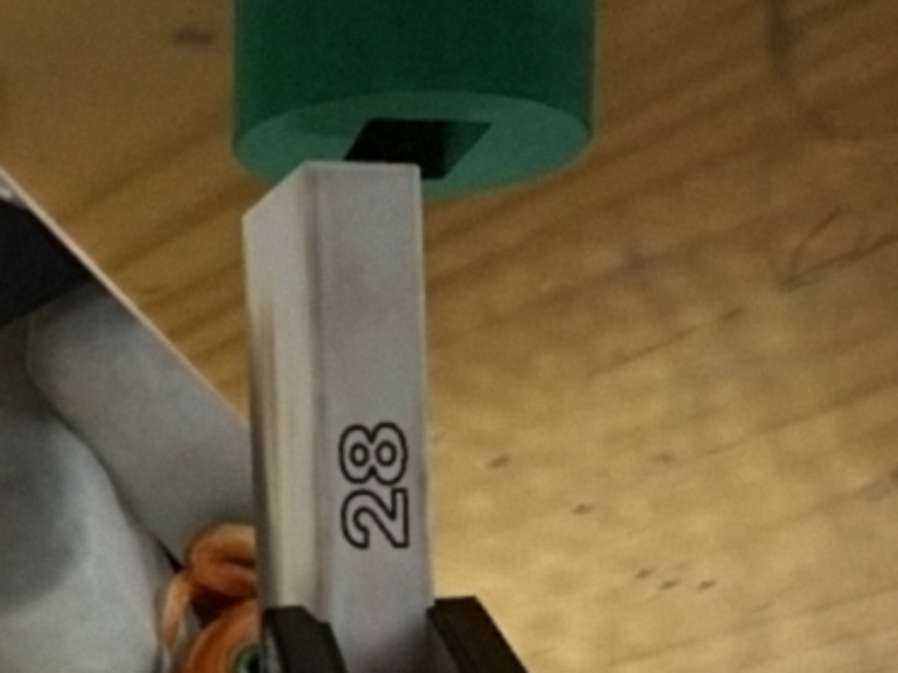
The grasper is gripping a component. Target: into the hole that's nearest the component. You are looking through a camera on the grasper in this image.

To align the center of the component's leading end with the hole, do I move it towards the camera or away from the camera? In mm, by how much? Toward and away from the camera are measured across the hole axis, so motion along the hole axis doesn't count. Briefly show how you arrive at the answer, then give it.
Leading end at [325, 189], hole at [408, 151]
Gap along the axis ≈ 8.4 mm
Pushed straight in, it lands at [327, 120]
Its miss has a component of 33.0 px towards the camera
Scale that way ≈ 2.44 px/mm
Offset = 33.0 / 2.44 = 13.5 mm
=> 13.5 mm away

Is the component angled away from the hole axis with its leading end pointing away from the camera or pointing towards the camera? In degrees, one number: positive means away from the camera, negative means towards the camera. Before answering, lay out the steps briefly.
If it were straight, the component would be seen about 75° from end-on
It's seen about 75° from end-on
Its tail end leans 75 - 75 = 0°
=> 0

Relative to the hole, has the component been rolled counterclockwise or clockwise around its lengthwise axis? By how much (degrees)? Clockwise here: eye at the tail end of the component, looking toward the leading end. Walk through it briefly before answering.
Across its leading end, its midline runs from [269, 188] to [381, 191]
Matched to the hole, that would run from [266, 191] to [384, 188]
So it's rolled about 11° clockwise
=> 11 degrees clockwise

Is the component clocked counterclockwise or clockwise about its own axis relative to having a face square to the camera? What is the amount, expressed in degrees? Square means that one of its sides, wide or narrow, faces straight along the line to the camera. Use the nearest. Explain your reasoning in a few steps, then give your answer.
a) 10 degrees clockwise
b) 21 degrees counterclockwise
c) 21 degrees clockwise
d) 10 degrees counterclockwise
Across its leading end, its midline runs from [269, 188] to [381, 191]
Square to the camera, that would run from [266, 194] to [386, 185]
So it's rolled about 21° clockwise
=> c

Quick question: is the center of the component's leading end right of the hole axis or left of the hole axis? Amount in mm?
10.3 mm left
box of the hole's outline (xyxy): [332, 117, 495, 180]
